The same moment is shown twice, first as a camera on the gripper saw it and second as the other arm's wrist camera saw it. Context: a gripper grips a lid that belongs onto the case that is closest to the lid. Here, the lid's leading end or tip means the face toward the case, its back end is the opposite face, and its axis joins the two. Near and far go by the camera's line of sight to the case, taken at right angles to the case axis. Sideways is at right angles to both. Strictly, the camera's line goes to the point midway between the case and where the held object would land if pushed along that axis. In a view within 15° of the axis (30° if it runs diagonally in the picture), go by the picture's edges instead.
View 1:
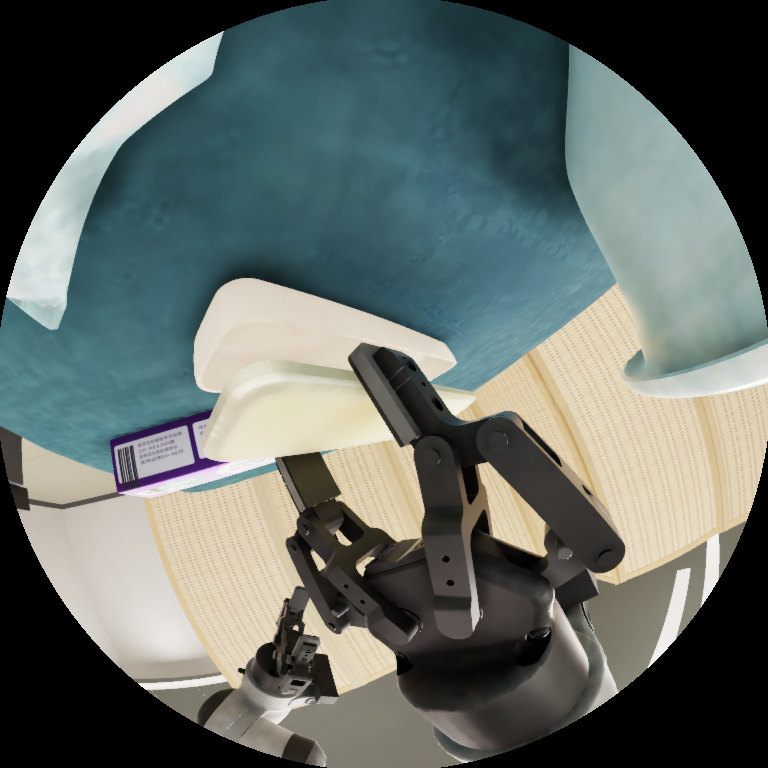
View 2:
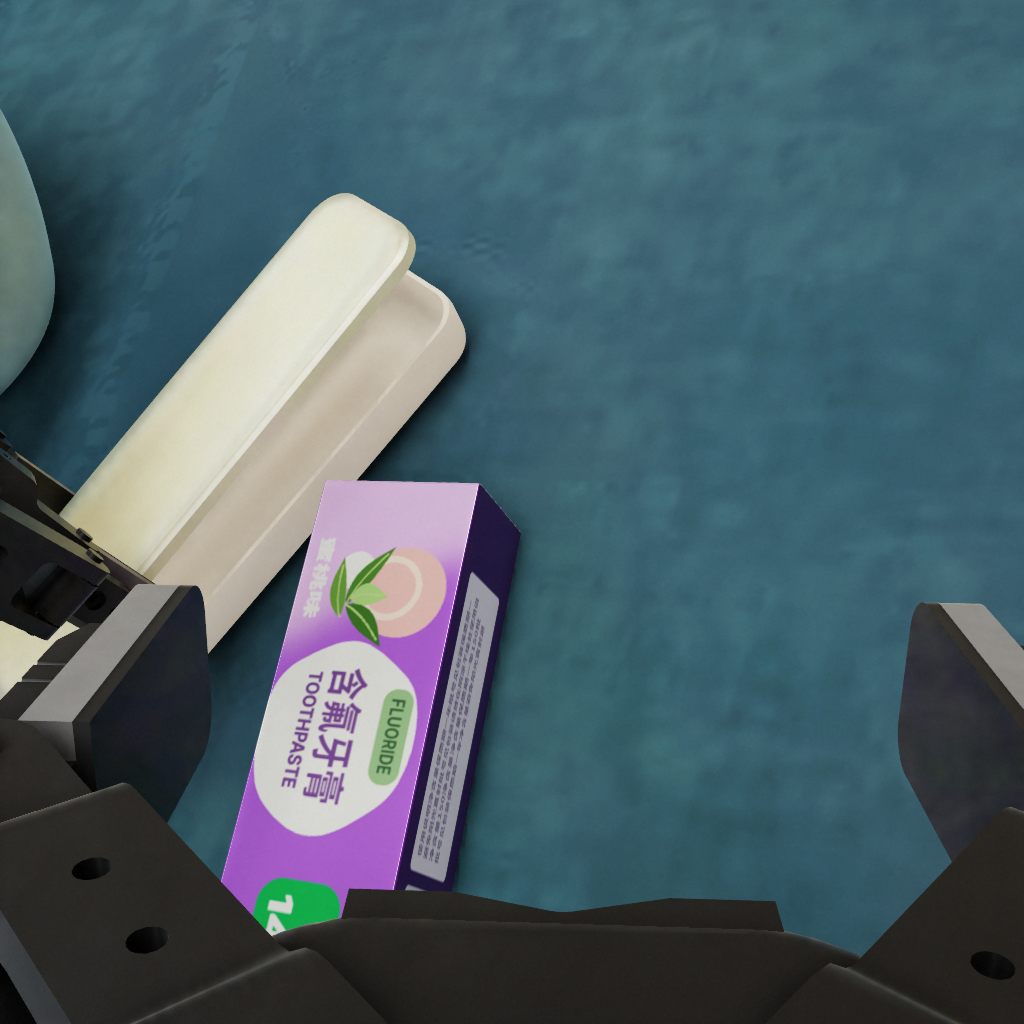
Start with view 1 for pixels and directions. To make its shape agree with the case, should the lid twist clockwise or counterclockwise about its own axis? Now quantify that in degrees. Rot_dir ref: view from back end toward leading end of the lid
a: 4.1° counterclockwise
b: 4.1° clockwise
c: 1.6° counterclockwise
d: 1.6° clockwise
c

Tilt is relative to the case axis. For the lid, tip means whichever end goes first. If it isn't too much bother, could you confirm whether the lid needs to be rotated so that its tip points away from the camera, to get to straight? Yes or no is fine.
No

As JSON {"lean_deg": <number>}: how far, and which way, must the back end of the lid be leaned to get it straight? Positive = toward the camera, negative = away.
{"lean_deg": -7.1}

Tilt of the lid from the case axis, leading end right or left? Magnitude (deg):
left, 5.4°

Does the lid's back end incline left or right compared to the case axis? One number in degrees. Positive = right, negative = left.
5.4
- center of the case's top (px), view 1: [374, 371]
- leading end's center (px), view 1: [393, 411]
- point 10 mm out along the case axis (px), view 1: [381, 386]
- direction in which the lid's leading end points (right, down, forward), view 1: [-0.47, -0.79, 0.39]
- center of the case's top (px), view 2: [235, 484]
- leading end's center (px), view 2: [191, 450]
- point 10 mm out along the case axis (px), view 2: [220, 472]
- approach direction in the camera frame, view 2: [0.33, 0.41, 0.85]
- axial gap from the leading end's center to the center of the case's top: 26.5 mm
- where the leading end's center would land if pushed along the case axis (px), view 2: [234, 485]
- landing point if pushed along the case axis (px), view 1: [374, 371]
